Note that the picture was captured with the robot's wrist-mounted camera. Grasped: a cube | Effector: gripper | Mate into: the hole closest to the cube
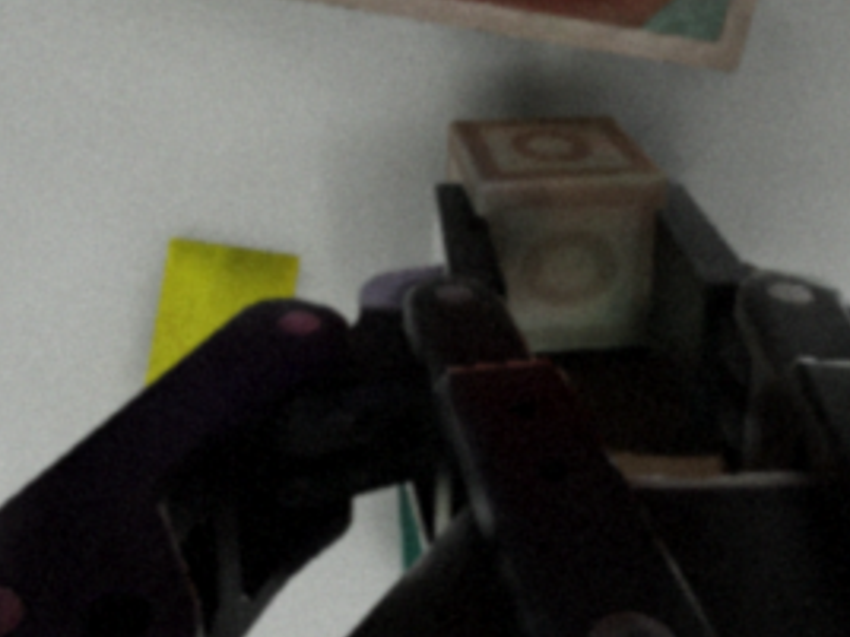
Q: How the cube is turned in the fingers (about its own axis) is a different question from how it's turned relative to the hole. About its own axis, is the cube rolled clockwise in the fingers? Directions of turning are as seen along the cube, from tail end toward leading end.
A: No

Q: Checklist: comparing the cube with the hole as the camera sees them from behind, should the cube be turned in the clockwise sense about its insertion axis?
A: Yes

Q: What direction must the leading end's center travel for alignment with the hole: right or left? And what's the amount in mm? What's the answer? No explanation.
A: Right, 14.4 mm

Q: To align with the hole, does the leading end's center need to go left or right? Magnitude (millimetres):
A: Right, 14.4 mm

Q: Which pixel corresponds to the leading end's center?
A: [542, 306]

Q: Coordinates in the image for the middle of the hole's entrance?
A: [629, 321]

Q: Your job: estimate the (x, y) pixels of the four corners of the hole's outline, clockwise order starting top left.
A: [527, 279], [692, 278], [749, 371], [554, 372]

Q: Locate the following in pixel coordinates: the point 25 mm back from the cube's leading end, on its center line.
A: [549, 169]

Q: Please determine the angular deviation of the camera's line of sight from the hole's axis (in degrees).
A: 60.5°

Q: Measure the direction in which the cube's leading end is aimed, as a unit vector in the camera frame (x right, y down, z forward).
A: [0.01, 0.95, 0.32]

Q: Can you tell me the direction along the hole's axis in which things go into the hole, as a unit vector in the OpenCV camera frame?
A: [0.00, 0.95, 0.32]

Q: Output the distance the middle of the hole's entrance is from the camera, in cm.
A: 18.3 cm

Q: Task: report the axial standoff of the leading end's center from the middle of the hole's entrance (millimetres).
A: 2.4 mm
